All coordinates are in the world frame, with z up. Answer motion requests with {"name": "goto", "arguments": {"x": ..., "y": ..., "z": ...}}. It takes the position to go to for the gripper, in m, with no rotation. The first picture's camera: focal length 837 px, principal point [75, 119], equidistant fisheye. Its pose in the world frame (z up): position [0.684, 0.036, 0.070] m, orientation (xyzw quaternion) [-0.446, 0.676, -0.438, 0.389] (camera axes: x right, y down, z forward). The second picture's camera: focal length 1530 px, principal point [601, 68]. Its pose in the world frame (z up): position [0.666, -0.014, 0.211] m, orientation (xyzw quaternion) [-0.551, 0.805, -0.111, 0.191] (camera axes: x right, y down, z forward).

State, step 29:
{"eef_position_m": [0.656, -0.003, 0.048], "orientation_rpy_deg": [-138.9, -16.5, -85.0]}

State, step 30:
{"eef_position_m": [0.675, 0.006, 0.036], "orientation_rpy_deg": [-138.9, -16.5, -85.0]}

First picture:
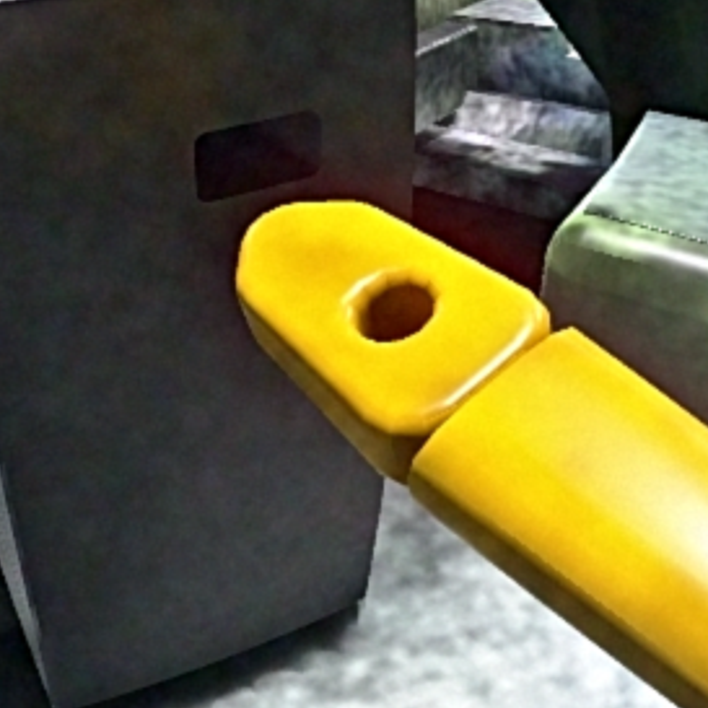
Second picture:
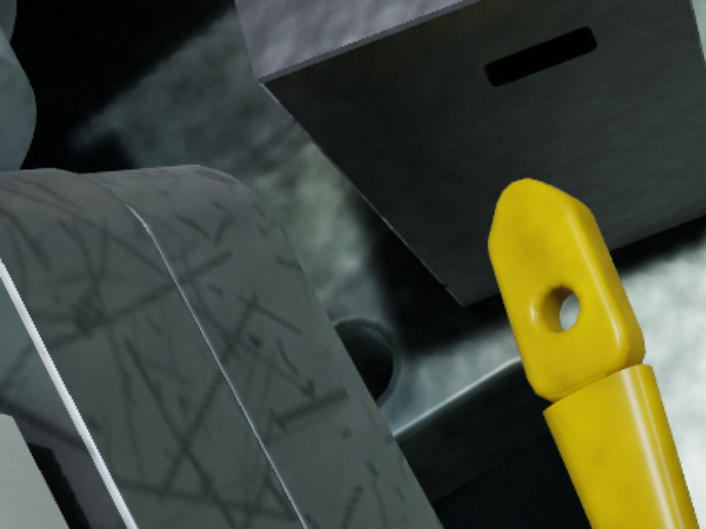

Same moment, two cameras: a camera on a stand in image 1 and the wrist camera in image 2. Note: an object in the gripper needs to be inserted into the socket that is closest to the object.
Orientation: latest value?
[-138.9, -16.5, -85.0]
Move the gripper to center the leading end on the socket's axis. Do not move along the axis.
{"name": "goto", "arguments": {"x": 0.675, "y": -0.001, "z": 0.037}}
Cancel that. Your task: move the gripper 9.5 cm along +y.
{"name": "goto", "arguments": {"x": 0.675, "y": 0.101, "z": 0.036}}
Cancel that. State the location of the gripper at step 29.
[0.656, -0.003, 0.048]
